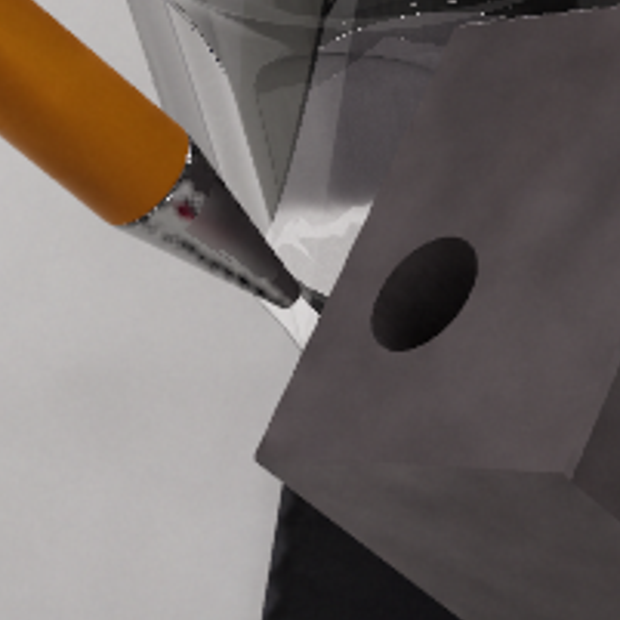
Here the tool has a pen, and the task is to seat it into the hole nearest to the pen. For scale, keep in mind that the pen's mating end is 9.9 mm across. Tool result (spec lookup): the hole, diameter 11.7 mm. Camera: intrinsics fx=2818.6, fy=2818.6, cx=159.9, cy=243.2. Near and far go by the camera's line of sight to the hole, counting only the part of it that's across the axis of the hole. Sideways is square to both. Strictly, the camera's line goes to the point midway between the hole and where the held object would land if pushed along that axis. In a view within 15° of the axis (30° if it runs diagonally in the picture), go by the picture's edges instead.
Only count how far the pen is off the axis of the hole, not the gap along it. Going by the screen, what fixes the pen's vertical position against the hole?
Bring it higher
